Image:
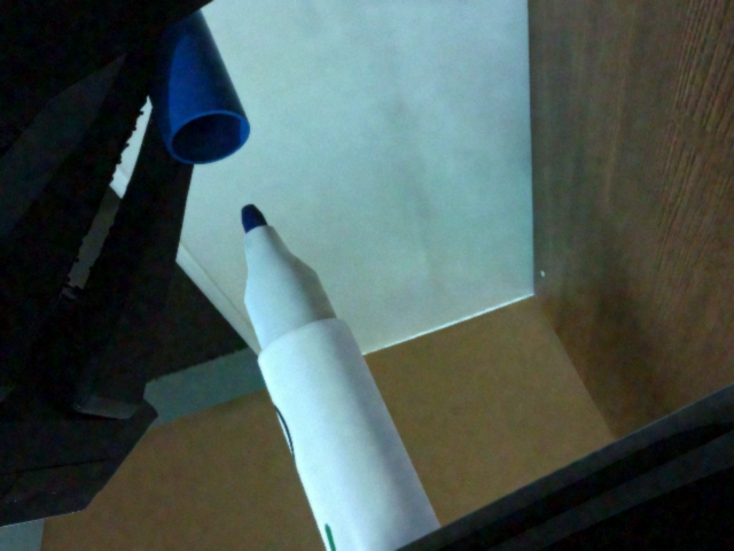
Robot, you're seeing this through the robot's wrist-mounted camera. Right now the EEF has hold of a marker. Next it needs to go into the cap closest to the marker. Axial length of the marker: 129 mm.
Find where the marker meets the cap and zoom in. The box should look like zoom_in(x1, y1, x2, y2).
zoom_in(80, 50, 360, 330)
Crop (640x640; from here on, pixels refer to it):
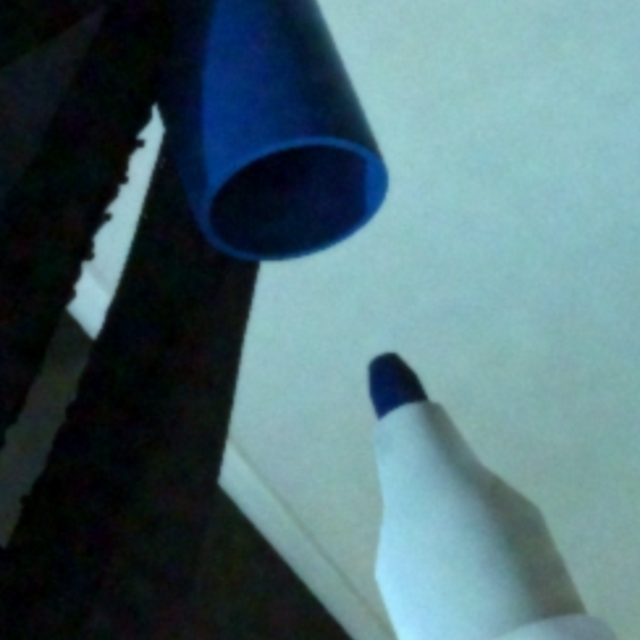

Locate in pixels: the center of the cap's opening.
(295, 202)

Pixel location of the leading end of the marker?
(381, 355)

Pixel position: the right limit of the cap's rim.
(377, 175)

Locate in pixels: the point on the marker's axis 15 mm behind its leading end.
(448, 519)

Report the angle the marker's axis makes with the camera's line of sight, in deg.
57.3 degrees

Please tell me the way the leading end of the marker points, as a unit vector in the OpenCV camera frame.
[-0.40, -0.84, 0.38]

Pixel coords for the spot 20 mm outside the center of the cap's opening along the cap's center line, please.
(377, 418)

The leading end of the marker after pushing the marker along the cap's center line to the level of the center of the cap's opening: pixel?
(323, 206)

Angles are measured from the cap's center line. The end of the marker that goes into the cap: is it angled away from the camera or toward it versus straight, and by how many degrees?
Away from the camera, 4.5°

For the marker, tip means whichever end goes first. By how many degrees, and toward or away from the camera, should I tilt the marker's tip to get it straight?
4.5 degrees, toward the camera.

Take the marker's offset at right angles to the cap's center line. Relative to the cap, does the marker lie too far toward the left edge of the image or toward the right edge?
It lies too far toward the right edge.

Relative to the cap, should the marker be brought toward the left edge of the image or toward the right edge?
It should be brought toward the left edge.

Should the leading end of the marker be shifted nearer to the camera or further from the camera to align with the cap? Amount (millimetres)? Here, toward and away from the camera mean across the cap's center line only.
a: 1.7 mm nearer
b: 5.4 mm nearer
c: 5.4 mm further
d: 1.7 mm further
a

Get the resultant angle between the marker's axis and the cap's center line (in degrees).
4.6 degrees
